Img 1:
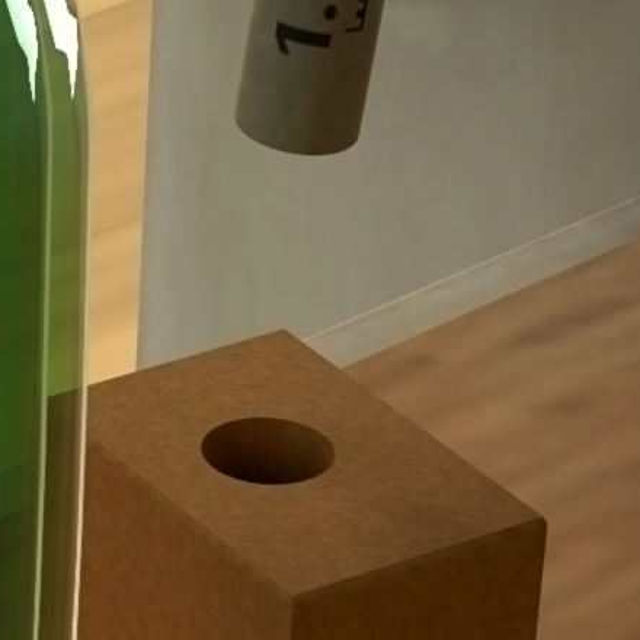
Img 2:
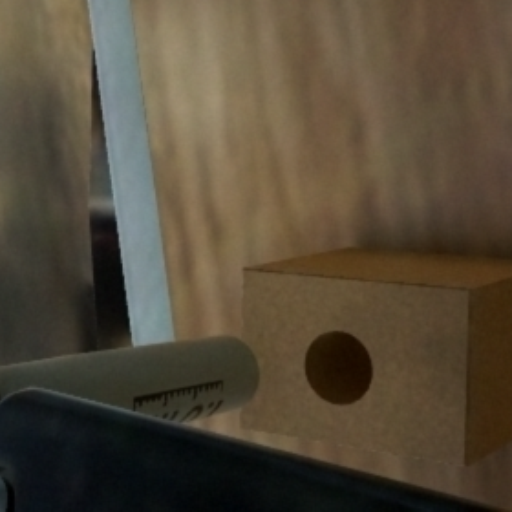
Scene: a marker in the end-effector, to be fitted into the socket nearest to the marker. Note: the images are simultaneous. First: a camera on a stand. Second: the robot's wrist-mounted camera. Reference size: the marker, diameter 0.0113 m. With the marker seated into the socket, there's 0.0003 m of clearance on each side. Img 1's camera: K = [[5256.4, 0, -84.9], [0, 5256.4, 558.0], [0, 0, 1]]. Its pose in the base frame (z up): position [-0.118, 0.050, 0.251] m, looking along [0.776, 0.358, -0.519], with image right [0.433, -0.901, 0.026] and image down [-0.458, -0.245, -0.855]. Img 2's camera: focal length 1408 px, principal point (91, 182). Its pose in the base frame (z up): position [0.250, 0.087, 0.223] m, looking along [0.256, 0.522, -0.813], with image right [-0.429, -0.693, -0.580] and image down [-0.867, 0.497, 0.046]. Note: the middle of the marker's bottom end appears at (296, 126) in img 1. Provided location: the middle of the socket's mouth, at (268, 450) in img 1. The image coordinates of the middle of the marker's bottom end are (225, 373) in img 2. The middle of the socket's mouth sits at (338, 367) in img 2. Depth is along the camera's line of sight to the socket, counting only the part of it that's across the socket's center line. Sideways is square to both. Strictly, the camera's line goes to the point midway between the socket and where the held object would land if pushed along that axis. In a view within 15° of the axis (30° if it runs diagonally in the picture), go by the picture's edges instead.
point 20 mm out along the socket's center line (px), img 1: (282, 253)
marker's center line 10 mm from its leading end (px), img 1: (315, 24)
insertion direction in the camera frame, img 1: [-0.03, 0.85, 0.52]
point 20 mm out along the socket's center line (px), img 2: (279, 388)
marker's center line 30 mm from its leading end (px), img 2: (120, 392)
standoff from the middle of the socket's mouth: 30 mm
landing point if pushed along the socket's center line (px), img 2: (317, 344)
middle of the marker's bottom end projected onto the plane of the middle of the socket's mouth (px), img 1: (275, 423)

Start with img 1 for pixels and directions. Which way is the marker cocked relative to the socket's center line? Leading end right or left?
left

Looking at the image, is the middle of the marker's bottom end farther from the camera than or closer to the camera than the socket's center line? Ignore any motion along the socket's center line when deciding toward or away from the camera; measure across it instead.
farther

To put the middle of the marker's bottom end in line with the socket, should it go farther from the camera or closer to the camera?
closer

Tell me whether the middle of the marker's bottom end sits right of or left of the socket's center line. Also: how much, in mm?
0 mm

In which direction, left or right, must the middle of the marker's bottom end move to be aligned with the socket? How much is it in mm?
0 mm
